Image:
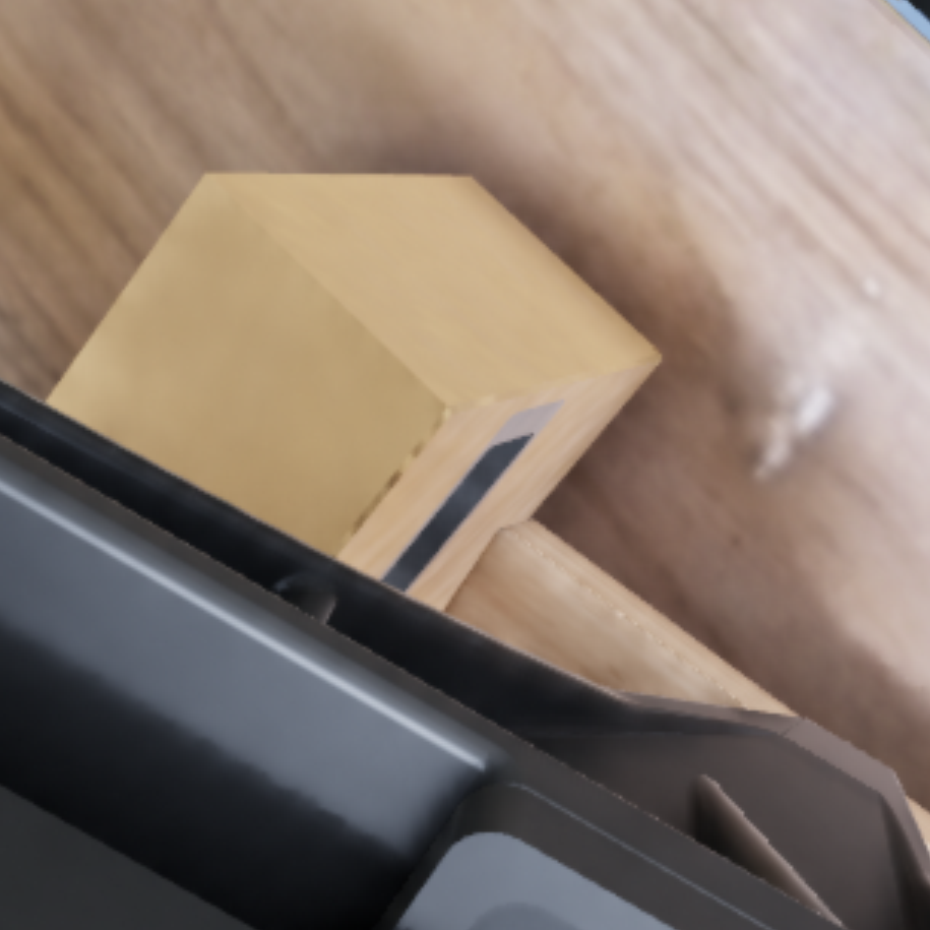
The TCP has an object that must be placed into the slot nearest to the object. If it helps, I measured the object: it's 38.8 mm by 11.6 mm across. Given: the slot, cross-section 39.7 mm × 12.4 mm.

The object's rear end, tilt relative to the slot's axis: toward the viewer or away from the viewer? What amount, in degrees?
0.9 deg toward
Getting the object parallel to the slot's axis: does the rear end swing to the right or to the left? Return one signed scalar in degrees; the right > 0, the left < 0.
-7.4
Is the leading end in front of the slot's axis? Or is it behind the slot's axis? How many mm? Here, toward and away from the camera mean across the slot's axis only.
2 mm behind
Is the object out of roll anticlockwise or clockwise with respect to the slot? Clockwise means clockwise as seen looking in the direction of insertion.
Clockwise
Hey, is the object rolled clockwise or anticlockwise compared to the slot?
Clockwise
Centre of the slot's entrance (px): (405, 571)
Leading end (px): (417, 663)
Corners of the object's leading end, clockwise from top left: (499, 523), (530, 514), (343, 791), (303, 814)
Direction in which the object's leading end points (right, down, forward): [-0.79, -0.58, 0.21]
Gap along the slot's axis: 8 mm
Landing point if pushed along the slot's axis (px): (368, 613)
